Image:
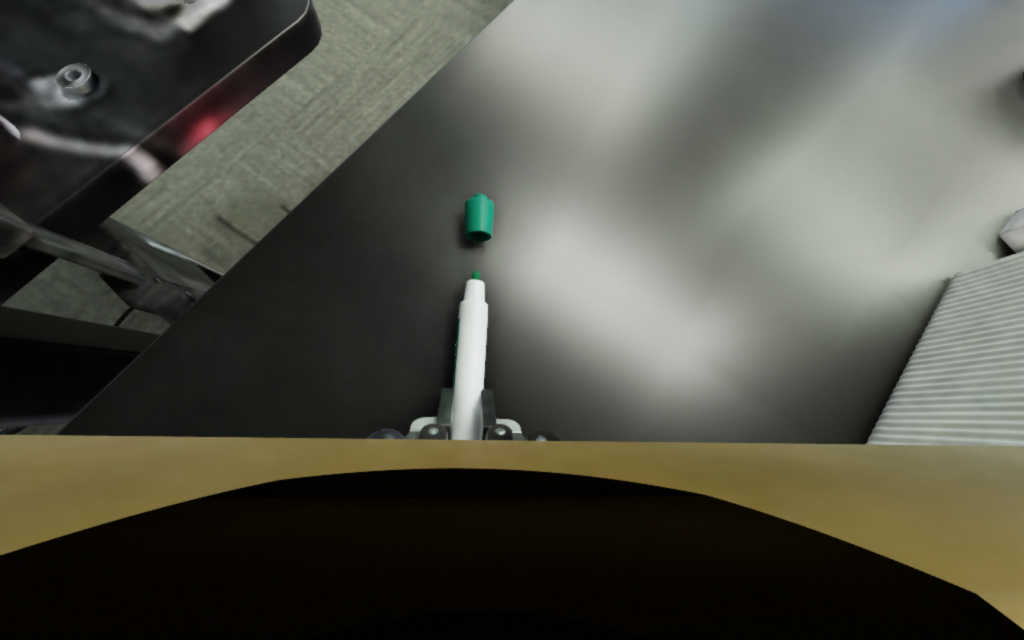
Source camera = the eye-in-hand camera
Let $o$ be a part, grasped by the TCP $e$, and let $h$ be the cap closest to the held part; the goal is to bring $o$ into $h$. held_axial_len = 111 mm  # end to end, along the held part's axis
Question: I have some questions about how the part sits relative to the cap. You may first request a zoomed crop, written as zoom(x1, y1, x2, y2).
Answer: zoom(410, 200, 550, 340)
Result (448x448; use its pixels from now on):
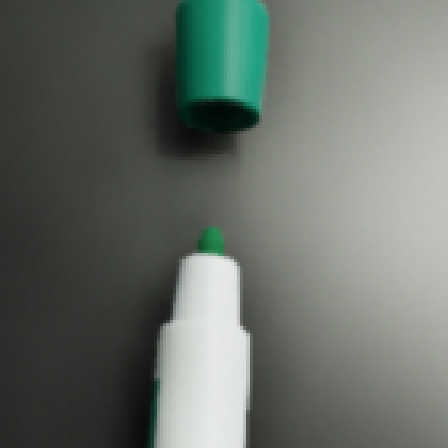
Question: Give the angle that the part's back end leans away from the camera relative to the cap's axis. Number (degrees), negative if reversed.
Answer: -1.2
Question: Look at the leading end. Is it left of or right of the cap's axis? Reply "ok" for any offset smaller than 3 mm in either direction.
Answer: ok
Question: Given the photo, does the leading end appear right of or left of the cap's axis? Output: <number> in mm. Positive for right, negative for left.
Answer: 0
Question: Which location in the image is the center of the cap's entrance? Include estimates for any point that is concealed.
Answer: (219, 117)
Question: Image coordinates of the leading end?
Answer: (212, 229)
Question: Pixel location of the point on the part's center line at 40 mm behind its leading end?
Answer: (197, 429)
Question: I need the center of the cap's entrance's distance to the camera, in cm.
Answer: 23.1 cm
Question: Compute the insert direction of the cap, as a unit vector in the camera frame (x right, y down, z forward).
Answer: [0.03, -0.98, 0.21]
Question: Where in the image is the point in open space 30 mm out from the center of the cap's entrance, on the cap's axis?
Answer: (211, 259)
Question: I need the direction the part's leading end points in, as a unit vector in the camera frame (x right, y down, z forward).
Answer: [0.04, -0.97, 0.23]
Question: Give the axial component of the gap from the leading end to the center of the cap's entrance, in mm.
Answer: 24 mm
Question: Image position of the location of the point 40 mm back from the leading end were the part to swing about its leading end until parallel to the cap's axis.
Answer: (200, 430)
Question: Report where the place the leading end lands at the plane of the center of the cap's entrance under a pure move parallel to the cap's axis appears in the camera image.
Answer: (218, 116)
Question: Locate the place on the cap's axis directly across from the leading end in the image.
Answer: (213, 229)
